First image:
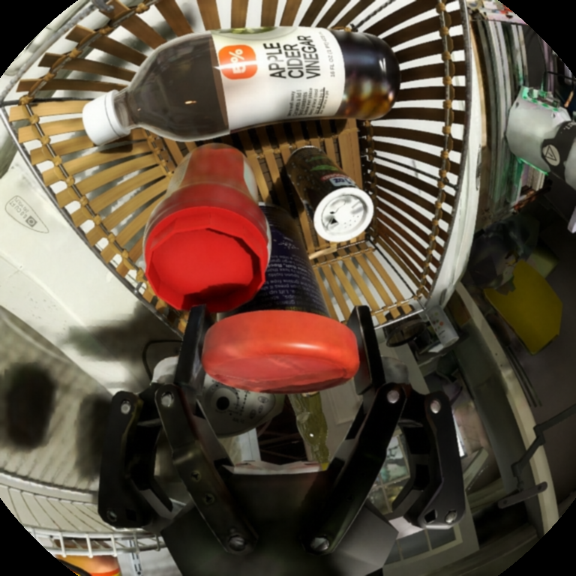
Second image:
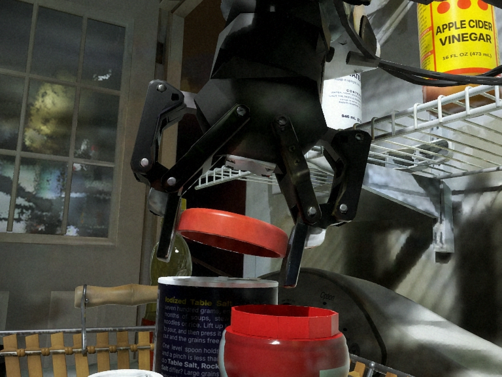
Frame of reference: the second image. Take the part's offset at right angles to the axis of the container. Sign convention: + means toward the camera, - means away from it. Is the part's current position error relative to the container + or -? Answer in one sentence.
The error is -.

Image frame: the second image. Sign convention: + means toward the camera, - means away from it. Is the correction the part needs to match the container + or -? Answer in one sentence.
The correction is +.

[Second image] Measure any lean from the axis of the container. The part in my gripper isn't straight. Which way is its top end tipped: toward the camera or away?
Away from the camera.

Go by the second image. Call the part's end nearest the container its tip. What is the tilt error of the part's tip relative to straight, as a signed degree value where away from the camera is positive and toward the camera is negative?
-5°

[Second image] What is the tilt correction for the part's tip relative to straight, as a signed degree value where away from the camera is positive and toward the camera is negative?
+5°

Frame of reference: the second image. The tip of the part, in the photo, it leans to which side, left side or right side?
left

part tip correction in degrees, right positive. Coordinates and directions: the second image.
11

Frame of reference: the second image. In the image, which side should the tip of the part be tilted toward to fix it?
Right

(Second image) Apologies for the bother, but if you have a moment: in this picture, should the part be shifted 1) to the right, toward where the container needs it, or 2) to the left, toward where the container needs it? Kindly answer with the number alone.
1

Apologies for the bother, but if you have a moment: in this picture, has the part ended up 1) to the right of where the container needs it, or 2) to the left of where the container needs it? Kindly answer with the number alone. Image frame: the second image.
2
